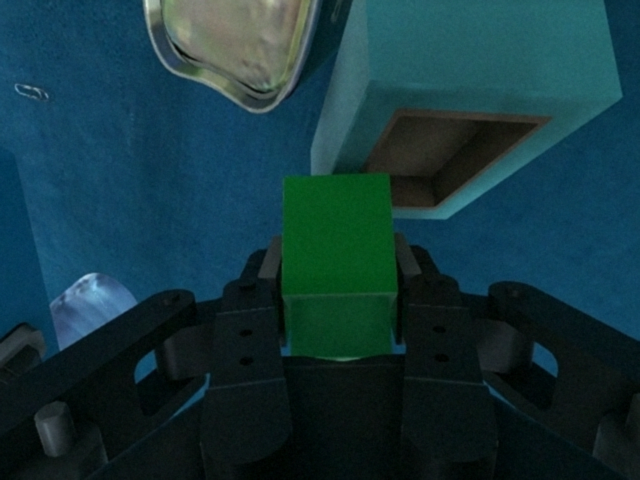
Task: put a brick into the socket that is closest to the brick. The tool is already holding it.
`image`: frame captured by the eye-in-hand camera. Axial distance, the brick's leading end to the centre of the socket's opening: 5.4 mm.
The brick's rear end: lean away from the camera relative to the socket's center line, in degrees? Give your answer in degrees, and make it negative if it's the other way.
-6
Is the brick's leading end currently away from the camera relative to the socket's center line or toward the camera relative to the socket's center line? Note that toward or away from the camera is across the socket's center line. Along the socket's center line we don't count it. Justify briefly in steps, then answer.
Leading end at [336, 215], socket at [421, 172]
Gap along the axis ≈ 5.4 mm
Pushed straight in, it lands at [336, 200]
Its miss has a component of 22.0 px away from the camera
Scale that way ≈ 1.04 px/mm
Offset = 22.0 / 1.04 = 21.2 mm
Answer: away
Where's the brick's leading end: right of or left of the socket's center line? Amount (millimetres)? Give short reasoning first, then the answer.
Leading end at [336, 215], socket at [421, 172]
Gap along the axis ≈ 5.4 mm
Pushed straight in, it lands at [336, 200]
Its miss has a component of 85.9 px left
Scale that way ≈ 3.06 px/mm
Offset = 85.9 / 3.06 = 28.1 mm
Answer: left, 28.1 mm
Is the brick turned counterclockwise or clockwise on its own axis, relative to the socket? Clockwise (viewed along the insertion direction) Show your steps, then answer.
Across its leading end, its midline runs from [293, 216] to [380, 213]
Matched to the socket, that would run from [293, 213] to [379, 217]
So it's rolled about 10° counterclockwise
Answer: counterclockwise
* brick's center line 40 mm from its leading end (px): [340, 329]
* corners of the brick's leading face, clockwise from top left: [282, 175], [389, 172], [374, 242], [300, 244]
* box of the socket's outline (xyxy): [344, 115, 539, 207]
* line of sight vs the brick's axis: 67°
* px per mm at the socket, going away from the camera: 1.3
